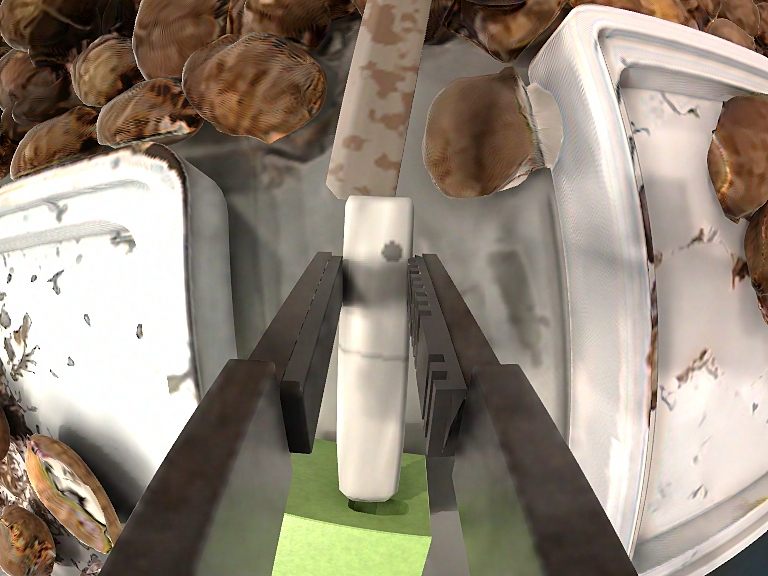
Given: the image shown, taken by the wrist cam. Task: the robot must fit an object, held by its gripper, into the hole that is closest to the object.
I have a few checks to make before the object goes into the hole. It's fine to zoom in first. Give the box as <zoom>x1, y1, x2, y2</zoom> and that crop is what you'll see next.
<zoom>250, 270, 540, 560</zoom>
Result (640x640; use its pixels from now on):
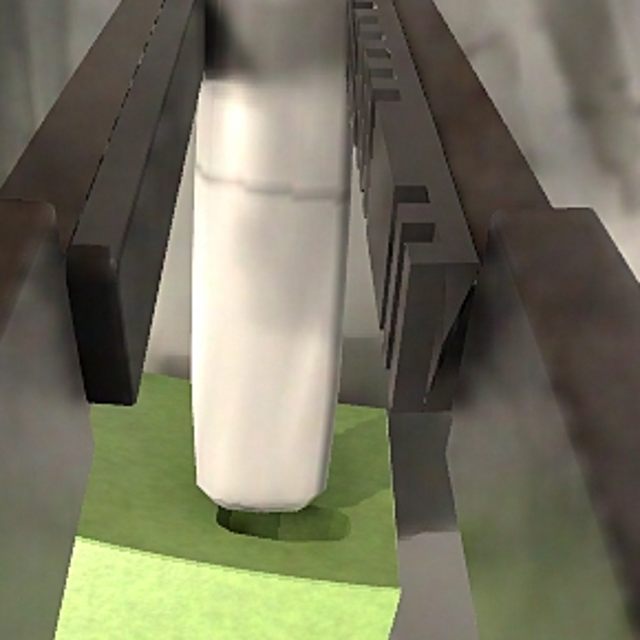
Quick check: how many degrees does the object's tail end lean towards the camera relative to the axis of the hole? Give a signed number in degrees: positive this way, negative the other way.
+13
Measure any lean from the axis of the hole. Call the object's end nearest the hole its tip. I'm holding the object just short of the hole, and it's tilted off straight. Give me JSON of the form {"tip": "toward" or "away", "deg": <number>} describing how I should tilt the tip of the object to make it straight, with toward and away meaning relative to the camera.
{"tip": "toward", "deg": 13}
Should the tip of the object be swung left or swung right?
It should be swung left.
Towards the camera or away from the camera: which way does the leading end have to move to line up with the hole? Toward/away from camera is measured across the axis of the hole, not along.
Towards
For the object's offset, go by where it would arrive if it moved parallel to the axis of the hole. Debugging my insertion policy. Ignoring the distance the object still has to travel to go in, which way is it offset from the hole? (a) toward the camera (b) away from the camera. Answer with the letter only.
b
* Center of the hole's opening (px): x=284, y=520
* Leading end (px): x=260, y=503
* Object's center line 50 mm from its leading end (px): x=274, y=228
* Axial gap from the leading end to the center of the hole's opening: 1 mm
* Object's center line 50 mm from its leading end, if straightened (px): x=305, y=201
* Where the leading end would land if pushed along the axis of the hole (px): x=259, y=510
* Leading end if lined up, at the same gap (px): x=285, y=513
